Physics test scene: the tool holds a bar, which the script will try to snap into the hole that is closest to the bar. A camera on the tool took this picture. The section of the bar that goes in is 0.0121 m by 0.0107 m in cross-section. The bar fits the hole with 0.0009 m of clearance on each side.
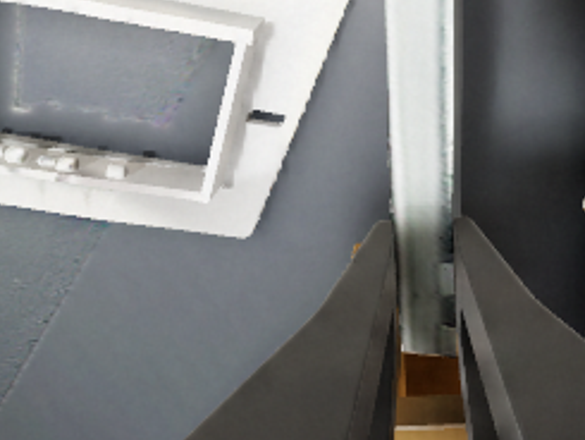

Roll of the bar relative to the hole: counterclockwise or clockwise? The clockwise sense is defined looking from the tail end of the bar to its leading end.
Clockwise
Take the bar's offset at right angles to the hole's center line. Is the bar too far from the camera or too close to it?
Too far from the camera, by 4.3 mm.
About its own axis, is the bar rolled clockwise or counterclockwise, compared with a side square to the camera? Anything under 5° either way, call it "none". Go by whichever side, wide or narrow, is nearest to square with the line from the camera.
Clockwise
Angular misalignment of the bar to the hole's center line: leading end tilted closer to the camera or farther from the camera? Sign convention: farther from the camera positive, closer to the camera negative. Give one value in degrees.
0
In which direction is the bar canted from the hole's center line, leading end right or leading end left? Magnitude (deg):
Left, 1°
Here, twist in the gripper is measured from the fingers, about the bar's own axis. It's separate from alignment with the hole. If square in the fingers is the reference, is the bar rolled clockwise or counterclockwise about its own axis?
Clockwise
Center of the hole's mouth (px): (434, 366)
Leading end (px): (433, 336)
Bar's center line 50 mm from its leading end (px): (426, 81)
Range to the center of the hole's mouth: 13.1 cm
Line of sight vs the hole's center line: 50°
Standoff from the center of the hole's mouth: 2.9 mm
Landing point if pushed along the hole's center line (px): (433, 350)
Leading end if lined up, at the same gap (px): (433, 352)
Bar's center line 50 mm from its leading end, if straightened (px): (421, 81)
